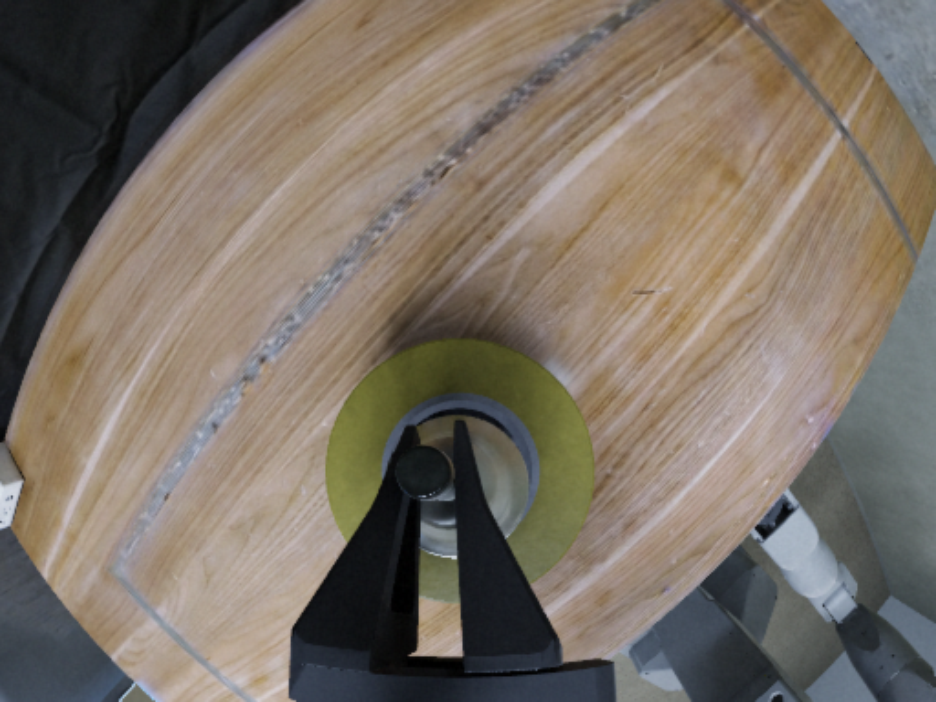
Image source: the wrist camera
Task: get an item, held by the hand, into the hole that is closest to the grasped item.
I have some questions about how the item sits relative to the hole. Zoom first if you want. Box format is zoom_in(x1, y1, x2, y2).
zoom_in(310, 350, 590, 630)
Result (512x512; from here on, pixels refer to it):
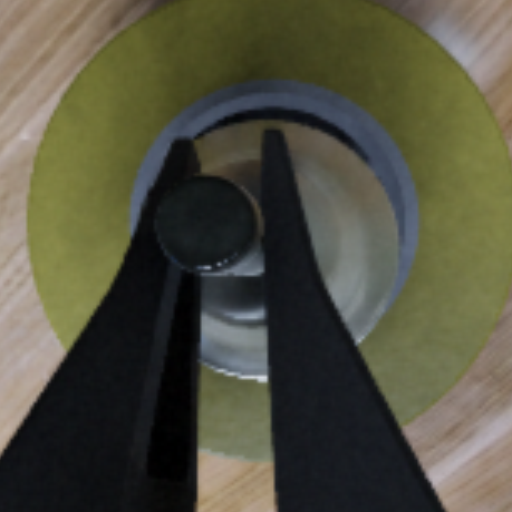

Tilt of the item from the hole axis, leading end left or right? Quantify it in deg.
4° right

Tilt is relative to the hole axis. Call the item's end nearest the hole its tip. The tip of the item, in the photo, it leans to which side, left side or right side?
right

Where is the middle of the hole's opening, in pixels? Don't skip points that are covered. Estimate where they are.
(274, 221)

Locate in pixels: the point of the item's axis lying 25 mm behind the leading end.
(258, 246)

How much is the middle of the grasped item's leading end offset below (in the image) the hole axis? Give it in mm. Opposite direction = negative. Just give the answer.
9

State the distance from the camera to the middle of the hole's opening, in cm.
24.4 cm

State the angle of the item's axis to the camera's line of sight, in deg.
4

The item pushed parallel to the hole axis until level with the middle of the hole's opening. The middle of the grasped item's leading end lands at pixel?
(265, 248)

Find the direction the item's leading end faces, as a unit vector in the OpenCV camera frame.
[0.04, 0.34, 0.94]

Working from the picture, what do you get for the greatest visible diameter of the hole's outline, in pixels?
262

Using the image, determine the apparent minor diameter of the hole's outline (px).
255

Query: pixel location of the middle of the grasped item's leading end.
(265, 249)

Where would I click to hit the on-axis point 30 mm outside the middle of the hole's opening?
(277, 220)

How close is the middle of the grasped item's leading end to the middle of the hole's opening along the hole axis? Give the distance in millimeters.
Unclear when looking along the axis: roughly 0 to 21 mm. A side view would help.

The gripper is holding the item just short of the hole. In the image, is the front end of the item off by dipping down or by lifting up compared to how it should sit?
down

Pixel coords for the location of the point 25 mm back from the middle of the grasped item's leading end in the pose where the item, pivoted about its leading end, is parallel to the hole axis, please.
(266, 252)
